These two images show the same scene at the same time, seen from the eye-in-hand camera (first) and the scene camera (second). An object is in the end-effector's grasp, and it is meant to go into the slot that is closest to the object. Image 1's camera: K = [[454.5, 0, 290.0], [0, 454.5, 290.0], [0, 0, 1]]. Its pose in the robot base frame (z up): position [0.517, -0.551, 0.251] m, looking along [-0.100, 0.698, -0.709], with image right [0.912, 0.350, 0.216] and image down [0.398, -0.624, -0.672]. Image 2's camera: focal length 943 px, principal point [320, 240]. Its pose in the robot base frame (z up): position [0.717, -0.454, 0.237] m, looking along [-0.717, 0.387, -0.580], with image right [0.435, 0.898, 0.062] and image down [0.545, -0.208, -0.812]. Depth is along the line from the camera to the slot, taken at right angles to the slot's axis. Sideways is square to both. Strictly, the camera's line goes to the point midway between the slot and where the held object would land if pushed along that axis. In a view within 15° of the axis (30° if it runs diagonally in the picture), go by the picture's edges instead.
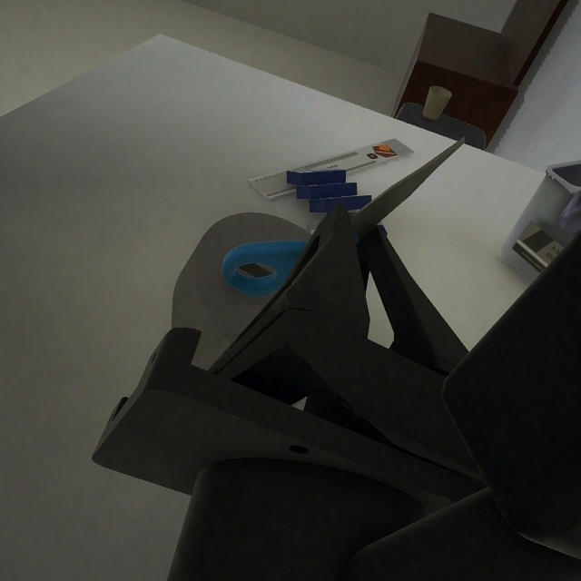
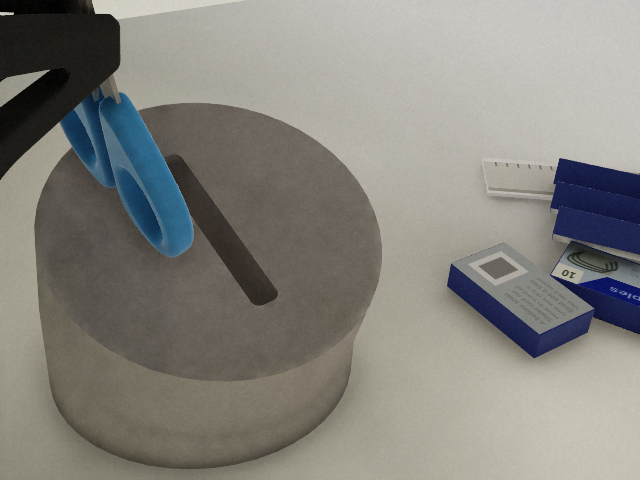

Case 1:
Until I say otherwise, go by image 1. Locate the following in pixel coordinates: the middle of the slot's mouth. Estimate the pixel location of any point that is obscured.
[285, 286]
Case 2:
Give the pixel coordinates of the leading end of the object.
[268, 298]
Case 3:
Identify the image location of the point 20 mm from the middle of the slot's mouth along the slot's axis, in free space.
[303, 268]
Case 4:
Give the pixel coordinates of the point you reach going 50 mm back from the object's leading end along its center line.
[316, 258]
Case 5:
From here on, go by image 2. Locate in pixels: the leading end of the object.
[130, 201]
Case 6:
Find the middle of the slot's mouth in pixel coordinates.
[214, 226]
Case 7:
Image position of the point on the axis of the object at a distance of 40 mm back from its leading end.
[108, 118]
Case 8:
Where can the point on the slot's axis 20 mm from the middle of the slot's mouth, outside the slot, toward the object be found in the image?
[222, 185]
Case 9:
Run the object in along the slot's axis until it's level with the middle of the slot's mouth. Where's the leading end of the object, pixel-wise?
[128, 225]
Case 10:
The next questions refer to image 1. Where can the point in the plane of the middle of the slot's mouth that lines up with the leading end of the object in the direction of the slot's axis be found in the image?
[258, 309]
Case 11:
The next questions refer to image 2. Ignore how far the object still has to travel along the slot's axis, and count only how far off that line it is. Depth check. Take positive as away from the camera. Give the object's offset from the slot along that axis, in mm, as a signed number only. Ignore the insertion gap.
-4.1
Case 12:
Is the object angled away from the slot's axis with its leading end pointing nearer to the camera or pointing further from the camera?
Further
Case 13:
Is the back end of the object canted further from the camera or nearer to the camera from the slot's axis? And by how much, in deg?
Nearer, 7 degrees
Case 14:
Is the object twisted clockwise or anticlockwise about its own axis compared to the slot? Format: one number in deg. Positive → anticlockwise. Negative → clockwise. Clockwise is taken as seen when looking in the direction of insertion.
6
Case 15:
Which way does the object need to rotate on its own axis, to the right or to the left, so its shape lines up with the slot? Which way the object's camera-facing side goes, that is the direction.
Left
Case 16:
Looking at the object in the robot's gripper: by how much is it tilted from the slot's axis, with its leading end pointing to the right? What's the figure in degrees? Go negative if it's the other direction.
10
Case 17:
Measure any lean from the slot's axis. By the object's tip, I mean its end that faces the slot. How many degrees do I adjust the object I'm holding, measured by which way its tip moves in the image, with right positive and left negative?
-10°
